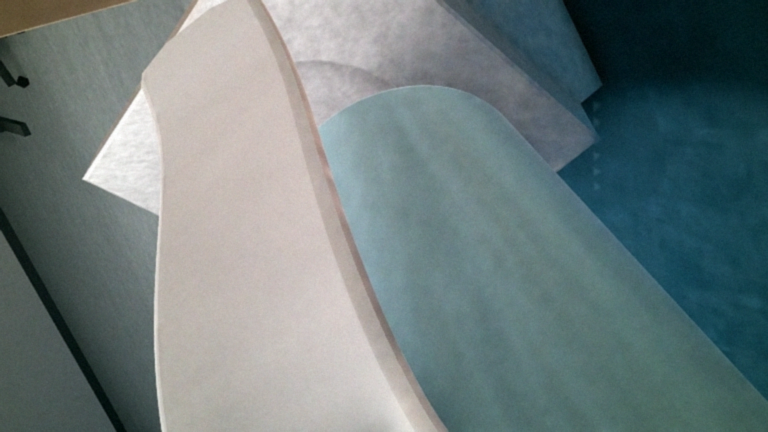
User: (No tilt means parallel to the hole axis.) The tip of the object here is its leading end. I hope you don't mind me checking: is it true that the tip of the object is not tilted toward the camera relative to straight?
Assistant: Yes
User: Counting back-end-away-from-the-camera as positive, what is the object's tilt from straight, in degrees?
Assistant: -2 degrees
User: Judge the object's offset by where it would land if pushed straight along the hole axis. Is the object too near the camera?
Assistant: Yes
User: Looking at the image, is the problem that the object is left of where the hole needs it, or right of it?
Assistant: It's right of it.
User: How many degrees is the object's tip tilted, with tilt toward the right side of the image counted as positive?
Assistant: -10°
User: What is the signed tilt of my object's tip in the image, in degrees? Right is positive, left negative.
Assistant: -10°
